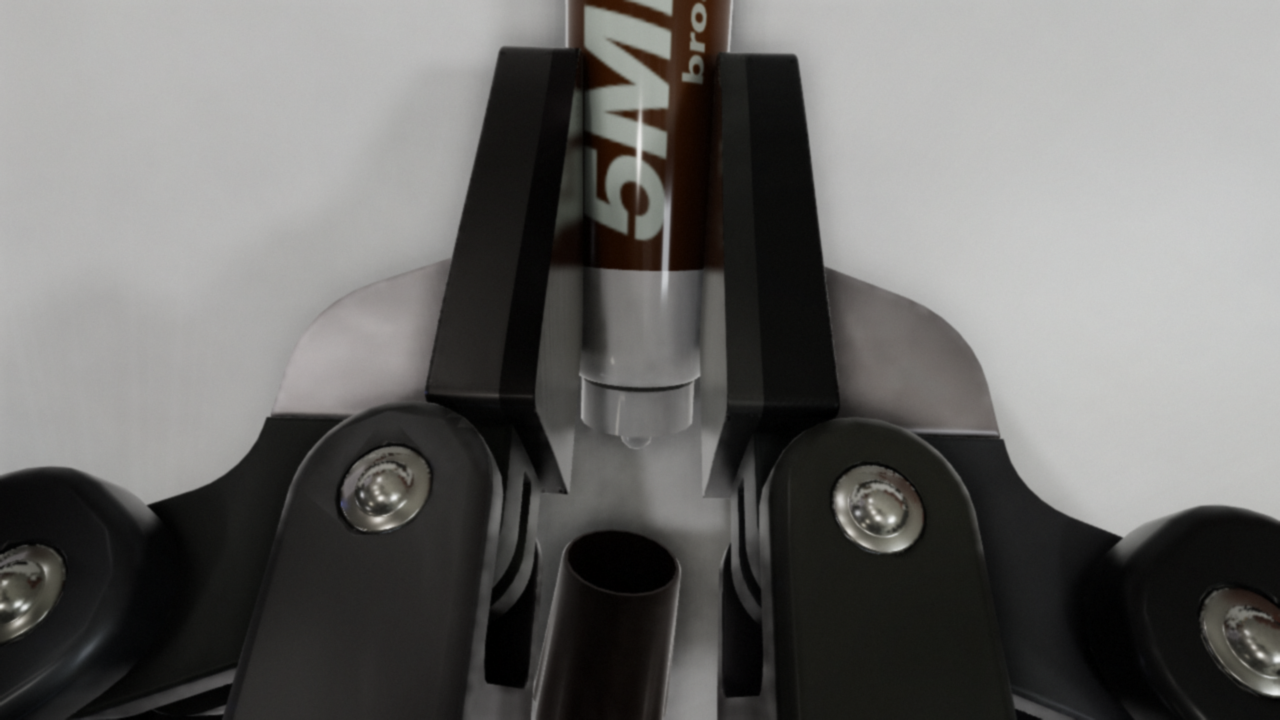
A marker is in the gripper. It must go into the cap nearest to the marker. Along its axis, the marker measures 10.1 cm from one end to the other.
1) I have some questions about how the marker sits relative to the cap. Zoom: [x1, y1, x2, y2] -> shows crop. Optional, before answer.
[290, 50, 960, 720]
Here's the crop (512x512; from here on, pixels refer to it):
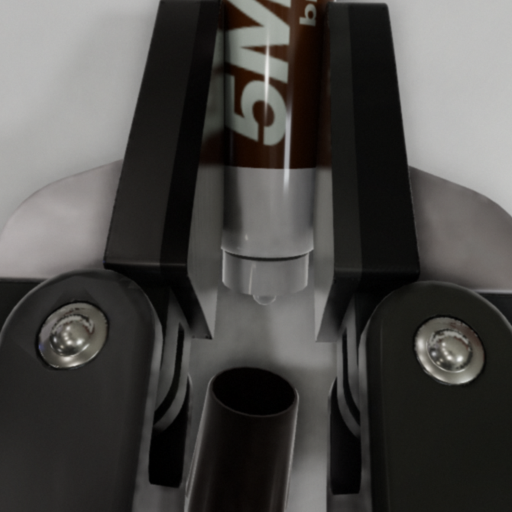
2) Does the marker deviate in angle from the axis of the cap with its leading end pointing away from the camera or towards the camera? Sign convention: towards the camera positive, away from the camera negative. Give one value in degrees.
0.2
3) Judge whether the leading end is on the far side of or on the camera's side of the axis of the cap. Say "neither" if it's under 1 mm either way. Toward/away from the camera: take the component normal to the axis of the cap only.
camera's side
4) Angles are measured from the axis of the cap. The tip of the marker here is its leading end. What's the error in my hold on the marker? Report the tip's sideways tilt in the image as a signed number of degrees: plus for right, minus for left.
6.6°
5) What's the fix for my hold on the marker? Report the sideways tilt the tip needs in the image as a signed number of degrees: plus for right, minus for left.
-6.6°
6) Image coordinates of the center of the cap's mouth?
(253,389)
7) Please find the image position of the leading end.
(264,303)
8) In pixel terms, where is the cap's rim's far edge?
(257,368)
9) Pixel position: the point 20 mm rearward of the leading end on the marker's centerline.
(268,179)
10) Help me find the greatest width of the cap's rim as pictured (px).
83
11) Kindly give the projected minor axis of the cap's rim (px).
46
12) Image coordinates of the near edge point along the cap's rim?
(250,414)
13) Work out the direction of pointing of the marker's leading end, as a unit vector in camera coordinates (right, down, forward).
[-0.03, 0.97, 0.24]
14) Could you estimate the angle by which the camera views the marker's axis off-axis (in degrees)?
68.0
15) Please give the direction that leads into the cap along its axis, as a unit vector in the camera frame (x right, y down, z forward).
[-0.14, 0.96, 0.25]
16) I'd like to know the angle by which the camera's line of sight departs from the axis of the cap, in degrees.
57.9
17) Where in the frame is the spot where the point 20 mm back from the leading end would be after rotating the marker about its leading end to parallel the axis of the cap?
(283,181)
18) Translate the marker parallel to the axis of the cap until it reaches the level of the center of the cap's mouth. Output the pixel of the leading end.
(250,396)
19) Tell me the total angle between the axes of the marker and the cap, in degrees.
6.6
